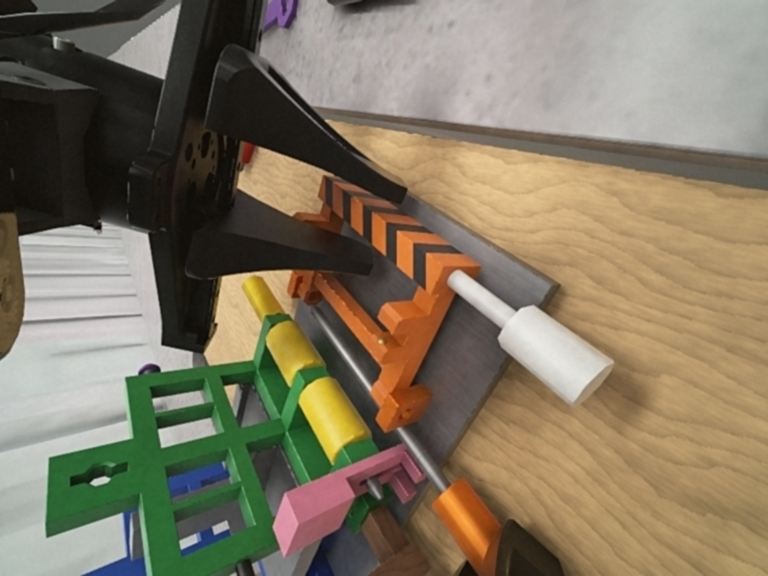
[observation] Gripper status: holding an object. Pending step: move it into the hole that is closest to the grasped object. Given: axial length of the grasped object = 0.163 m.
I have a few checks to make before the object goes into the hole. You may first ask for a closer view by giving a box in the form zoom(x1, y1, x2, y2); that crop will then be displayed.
zoom(260, 250, 360, 350)
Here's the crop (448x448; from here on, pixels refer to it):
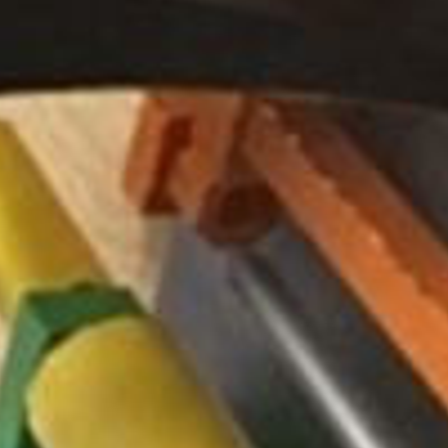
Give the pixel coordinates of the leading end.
(232, 250)
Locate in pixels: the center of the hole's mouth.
(244, 209)
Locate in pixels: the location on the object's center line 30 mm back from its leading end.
(350, 412)
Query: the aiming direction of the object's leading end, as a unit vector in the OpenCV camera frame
[-0.57, -0.61, 0.55]
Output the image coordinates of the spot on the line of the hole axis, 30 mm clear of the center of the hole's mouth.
(354, 350)
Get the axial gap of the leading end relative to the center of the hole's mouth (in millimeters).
4.9 mm
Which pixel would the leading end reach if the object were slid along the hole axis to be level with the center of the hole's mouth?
(215, 228)
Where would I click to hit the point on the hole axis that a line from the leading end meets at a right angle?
(261, 230)
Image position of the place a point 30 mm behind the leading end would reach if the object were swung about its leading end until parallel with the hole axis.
(342, 398)
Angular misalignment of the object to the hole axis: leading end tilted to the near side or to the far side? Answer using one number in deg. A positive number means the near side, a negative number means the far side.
6
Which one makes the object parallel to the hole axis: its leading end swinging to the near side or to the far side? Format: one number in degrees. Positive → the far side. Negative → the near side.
6
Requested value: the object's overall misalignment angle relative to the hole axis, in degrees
6 degrees
